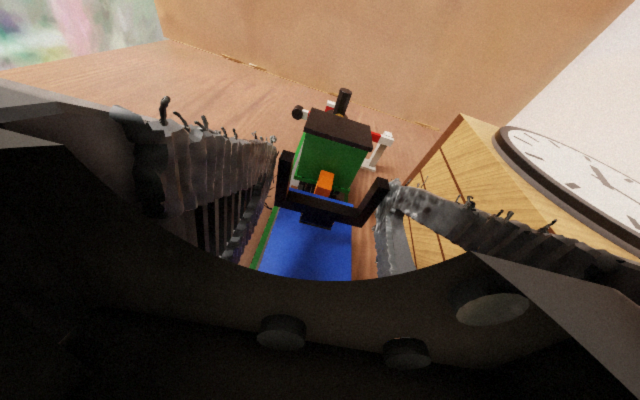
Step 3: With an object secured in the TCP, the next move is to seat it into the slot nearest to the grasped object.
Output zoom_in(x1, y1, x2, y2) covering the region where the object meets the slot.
zoom_in(230, 140, 380, 290)
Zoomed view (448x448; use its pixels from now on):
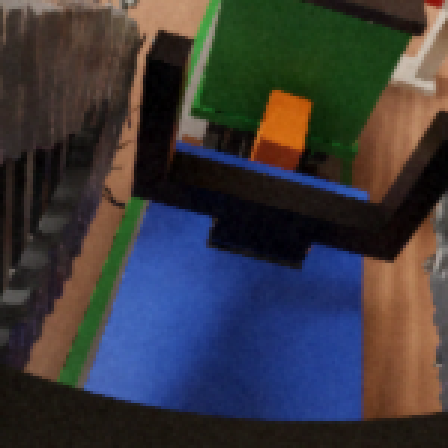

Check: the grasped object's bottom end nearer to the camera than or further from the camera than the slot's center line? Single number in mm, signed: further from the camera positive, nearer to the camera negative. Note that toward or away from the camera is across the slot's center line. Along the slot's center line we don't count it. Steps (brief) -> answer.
Lower end at (257, 241), slot at (257, 238)
Gap along the axis ≈ 14.6 mm
Pushed straight in, it lands at (242, 276)
Its miss has a component of 40.2 px nearer to the camera
Scale that way ≈ 3.41 px/mm
Offset = 40.2 / 3.41 = 11.8 mm
So: -11.8

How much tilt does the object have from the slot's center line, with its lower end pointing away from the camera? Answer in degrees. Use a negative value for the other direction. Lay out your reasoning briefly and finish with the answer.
If it were straight, the object would be seen about 37° from end-on
It's seen about 37° from end-on
Its tail end leans 37 - 37 = 0°
So: 0

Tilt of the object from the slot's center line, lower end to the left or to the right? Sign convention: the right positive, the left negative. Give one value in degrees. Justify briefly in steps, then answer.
Lower end at (257, 241)
30 mm back along its center line: (296, 144)
If it were straight, that would be at (297, 145)
The difference has a component of 1.7 px to the left
At about 5.68 px/mm, that's 1.7 / 5.68 = 0.3 mm
Its tail end leans asin(0.3 / 30) = 1° that way, so its lower end points to the right
So: 1

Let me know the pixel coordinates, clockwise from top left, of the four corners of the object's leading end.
(216, 216), (301, 238), (298, 266), (210, 243)

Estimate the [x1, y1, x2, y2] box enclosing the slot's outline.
[211, 212, 300, 265]

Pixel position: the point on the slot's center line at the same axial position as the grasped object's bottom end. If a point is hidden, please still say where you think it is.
(272, 202)
